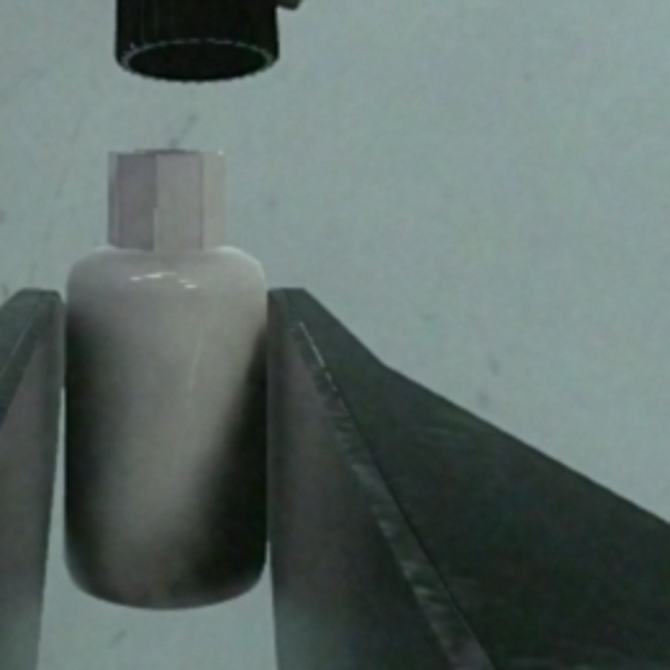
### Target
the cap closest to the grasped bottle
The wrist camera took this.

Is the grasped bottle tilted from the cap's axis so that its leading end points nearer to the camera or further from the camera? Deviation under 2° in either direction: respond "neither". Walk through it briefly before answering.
If it were straight, the grasped bottle would be seen about 77° from end-on
It's seen about 92° from end-on
Its back end leans 92 - 77 = 15° further from the camera, so its leading end points nearer to the camera
So: Nearer
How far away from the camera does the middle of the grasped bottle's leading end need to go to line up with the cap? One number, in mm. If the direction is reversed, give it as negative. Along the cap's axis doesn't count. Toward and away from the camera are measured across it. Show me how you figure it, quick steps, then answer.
Leading end at (166,151), cap at (197,62)
Gap along the axis ≈ 6.5 mm
Pushed straight in, it lands at (165,88)
Its miss has a component of 25.8 px further from the camera
Scale that way ≈ 2.77 px/mm
Offset = 25.8 / 2.77 = 9.3 mm
So: -9.3
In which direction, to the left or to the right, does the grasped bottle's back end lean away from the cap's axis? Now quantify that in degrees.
Left, 1°
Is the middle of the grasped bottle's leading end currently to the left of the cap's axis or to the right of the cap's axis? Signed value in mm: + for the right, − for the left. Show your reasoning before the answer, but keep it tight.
Leading end at (166,151), cap at (197,62)
Gap along the axis ≈ 6.5 mm
Pushed straight in, it lands at (165,88)
Its miss has a component of 31.7 px to the left
Scale that way ≈ 10.06 px/mm
Offset = 31.7 / 10.06 = 3.2 mm
So: -3.2
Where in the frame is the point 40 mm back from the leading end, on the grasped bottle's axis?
(164,562)
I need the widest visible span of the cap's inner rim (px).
139 px
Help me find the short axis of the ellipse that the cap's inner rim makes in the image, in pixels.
39 px
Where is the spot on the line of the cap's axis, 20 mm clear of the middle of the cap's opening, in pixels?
(200,273)
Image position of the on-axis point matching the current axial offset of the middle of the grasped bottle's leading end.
(198,128)
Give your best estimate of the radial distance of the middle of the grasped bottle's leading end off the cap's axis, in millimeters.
9.8 mm
